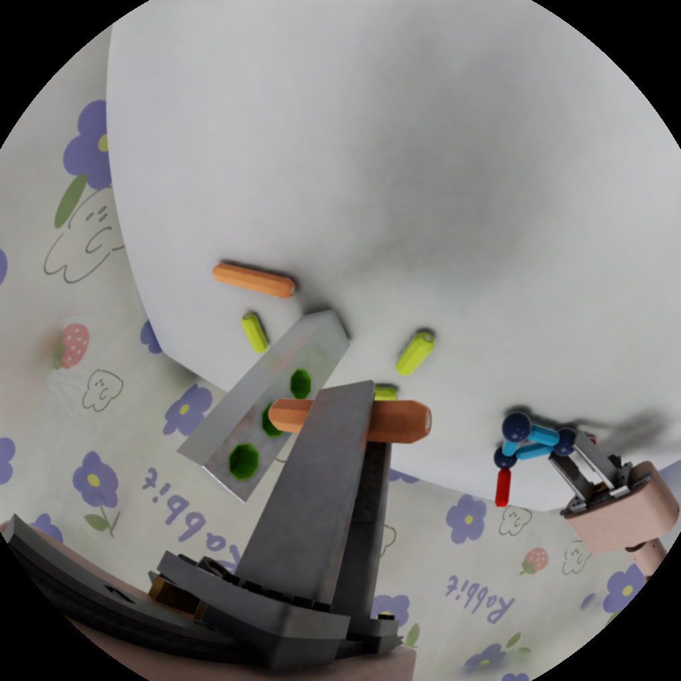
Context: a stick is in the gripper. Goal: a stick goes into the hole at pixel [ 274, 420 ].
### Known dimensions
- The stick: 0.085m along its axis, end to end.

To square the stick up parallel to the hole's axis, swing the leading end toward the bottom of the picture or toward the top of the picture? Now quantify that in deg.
0°
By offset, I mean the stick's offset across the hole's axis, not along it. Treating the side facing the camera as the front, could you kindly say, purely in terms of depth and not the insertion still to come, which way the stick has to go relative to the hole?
Toward the back
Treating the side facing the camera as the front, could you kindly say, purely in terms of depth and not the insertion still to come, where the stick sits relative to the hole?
In front of it
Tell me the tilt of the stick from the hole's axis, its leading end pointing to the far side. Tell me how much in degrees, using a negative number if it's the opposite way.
0
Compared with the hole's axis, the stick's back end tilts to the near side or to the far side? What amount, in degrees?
0°
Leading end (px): (275, 413)
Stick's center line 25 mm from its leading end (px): (309, 416)
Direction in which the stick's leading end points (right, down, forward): [-0.83, 0.11, 0.55]
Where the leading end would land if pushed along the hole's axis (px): (259, 411)
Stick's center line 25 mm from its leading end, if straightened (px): (309, 416)
